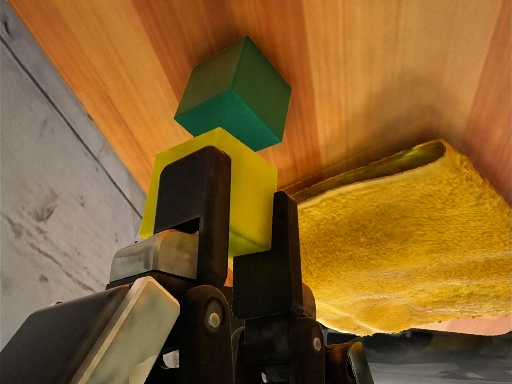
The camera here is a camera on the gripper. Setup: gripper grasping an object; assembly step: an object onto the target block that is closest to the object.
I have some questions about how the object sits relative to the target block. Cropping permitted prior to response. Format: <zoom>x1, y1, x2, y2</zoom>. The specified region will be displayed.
<zoom>90, 10, 340, 260</zoom>
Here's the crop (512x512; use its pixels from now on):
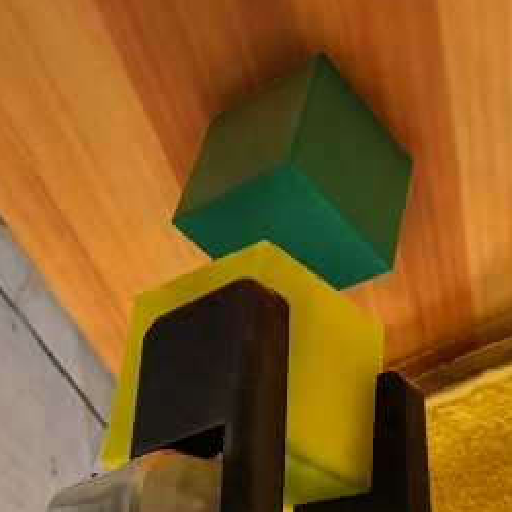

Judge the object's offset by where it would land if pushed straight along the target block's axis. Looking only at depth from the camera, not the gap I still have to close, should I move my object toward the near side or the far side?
Toward the far side.

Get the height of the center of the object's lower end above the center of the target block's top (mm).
17.5 mm

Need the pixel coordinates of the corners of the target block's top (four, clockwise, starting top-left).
(167, 223), (289, 161), (395, 272), (275, 316)

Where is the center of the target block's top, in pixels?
(281, 248)

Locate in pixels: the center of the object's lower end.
(261, 309)

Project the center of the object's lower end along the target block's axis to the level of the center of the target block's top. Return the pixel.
(283, 231)

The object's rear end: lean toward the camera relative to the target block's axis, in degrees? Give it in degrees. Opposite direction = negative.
-5.4

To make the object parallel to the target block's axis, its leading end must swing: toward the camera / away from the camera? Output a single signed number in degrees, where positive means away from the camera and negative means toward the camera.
5.4

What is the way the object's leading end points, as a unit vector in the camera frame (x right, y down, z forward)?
[0.07, -0.89, 0.45]
